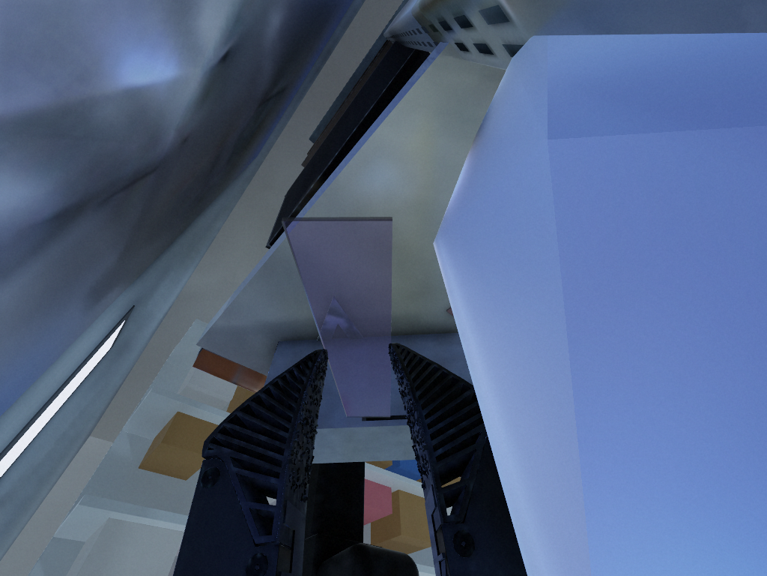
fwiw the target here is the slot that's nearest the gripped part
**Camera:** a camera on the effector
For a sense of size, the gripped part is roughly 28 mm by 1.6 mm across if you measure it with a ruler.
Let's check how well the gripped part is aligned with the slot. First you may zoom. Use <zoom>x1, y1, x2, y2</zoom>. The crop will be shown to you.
<zoom>260, 290, 440, 470</zoom>
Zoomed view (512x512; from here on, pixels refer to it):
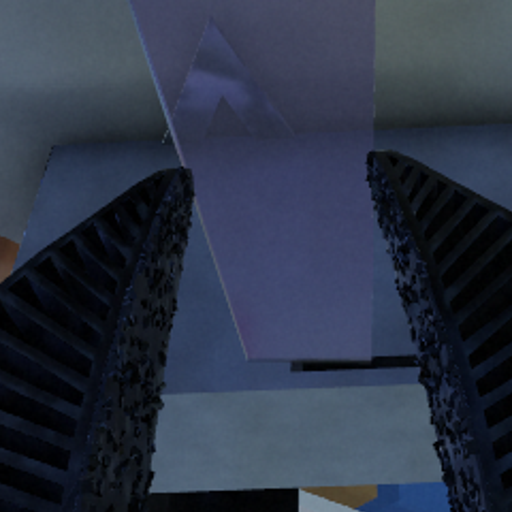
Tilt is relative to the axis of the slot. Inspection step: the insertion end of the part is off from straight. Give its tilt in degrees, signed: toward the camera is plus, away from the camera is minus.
-13°
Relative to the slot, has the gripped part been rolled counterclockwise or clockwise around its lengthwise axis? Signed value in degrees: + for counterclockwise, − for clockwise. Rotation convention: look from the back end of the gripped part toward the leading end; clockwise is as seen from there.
-2
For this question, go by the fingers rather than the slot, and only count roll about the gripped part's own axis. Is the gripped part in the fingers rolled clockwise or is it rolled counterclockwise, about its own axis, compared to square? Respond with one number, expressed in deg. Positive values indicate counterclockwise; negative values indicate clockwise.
-6
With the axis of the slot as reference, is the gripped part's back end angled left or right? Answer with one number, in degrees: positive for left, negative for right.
-1
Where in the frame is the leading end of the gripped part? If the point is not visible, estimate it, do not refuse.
[309, 359]
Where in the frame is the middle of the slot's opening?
[364, 363]
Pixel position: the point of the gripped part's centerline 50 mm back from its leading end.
[296, 274]
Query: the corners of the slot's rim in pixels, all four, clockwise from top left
[301, 360], [427, 355], [428, 365], [301, 371]
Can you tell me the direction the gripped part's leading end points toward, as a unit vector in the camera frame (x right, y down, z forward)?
[0.01, 0.63, 0.78]
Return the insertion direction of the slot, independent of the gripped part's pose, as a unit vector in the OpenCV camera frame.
[0.05, 0.79, 0.62]
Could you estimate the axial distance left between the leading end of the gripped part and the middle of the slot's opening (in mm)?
3.1 mm
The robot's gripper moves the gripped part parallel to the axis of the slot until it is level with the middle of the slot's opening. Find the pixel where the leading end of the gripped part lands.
[310, 366]
